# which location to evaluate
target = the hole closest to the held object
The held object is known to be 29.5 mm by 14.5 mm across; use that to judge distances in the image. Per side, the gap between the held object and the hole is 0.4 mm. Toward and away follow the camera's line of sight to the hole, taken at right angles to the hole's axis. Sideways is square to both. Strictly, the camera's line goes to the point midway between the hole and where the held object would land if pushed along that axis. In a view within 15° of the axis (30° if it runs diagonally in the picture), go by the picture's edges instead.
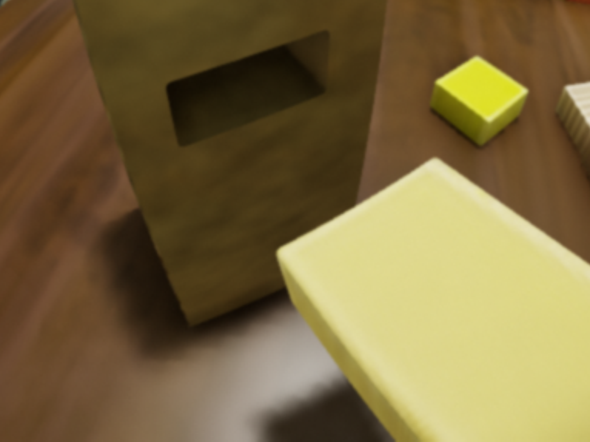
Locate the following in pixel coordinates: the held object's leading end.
(364, 230)
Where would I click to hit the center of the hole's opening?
(254, 89)
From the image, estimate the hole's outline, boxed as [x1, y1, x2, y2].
[164, 28, 329, 148]
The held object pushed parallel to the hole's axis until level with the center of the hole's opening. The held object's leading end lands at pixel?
(280, 123)
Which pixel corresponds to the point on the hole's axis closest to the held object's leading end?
(344, 205)
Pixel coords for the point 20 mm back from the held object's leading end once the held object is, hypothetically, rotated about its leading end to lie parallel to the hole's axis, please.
(441, 325)
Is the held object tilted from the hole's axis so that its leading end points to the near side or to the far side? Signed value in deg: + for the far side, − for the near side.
+12
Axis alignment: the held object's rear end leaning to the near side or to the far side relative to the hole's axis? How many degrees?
12° to the near side
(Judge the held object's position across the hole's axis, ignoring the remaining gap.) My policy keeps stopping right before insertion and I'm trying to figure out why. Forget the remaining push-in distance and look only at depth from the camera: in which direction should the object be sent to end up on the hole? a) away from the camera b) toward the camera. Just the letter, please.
b
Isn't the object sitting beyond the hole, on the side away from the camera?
Yes
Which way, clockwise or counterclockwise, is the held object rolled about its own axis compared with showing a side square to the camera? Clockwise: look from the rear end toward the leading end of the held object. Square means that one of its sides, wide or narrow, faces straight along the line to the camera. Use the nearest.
clockwise
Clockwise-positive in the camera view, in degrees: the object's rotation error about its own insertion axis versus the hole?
-5°
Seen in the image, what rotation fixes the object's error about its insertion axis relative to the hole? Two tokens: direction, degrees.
clockwise 5
